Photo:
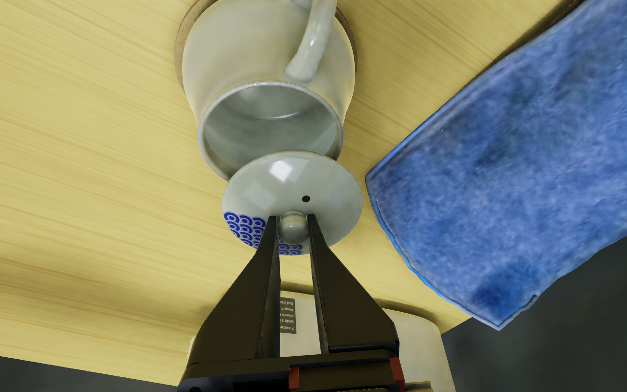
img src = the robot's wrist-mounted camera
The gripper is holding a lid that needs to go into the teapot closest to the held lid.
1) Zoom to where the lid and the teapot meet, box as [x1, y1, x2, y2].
[110, 0, 430, 320]
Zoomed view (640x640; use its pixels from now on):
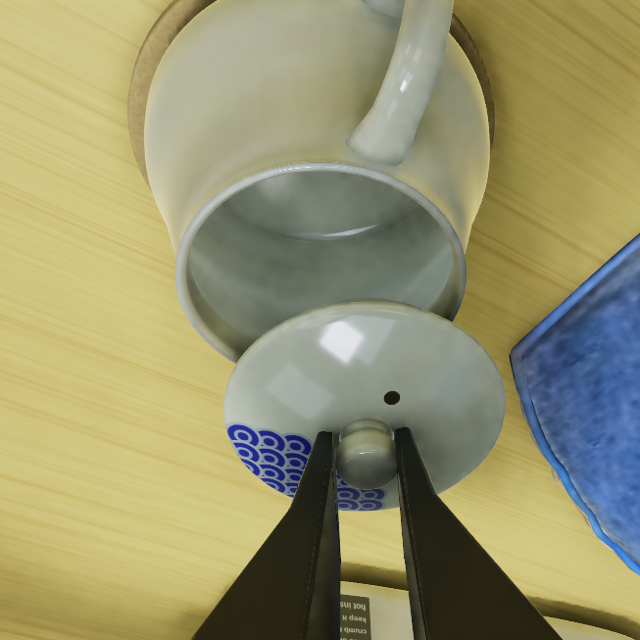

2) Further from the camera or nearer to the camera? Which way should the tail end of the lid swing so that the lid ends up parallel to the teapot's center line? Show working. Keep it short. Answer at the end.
If it were straight, the lid would be seen about 47° from end-on
It's seen about 41° from end-on
Its tail end leans 47 - 41 = 6° nearer to the camera, so its leading end points further from the camera
So: Further

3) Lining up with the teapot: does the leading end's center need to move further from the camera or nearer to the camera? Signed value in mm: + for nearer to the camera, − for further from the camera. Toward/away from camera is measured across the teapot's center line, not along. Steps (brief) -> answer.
Leading end at (364, 384), teapot at (322, 287)
Gap along the axis ≈ 3.7 mm
Pushed straight in, it lands at (363, 373)
Its miss has a component of 87.2 px further from the camera
Scale that way ≈ 3.2 px/mm
Offset = 87.2 / 3.2 = 27.2 mm
So: 27.2

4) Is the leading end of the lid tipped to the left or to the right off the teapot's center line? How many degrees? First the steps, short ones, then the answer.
Leading end at (364, 384)
20 mm back along its center line: (367, 444)
If it were straight, that would be at (368, 450)
The difference has a component of 1.2 px to the left
At about 4.57 px/mm, that's 1.2 / 4.57 = 0.3 mm
Its tail end leans asin(0.3 / 20) = 1° that way, so its leading end points to the right
So: Right, 1°

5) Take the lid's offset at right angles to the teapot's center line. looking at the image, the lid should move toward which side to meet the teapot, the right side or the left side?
the left side

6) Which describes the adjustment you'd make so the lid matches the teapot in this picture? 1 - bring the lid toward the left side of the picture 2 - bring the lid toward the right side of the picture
1

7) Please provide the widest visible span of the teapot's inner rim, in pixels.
273 px

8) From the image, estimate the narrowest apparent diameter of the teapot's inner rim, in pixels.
205 px

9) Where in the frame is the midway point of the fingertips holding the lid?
(369, 480)

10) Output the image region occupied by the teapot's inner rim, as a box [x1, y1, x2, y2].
[184, 174, 457, 379]

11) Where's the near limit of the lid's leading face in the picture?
(362, 294)

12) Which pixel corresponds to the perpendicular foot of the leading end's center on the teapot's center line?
(323, 298)
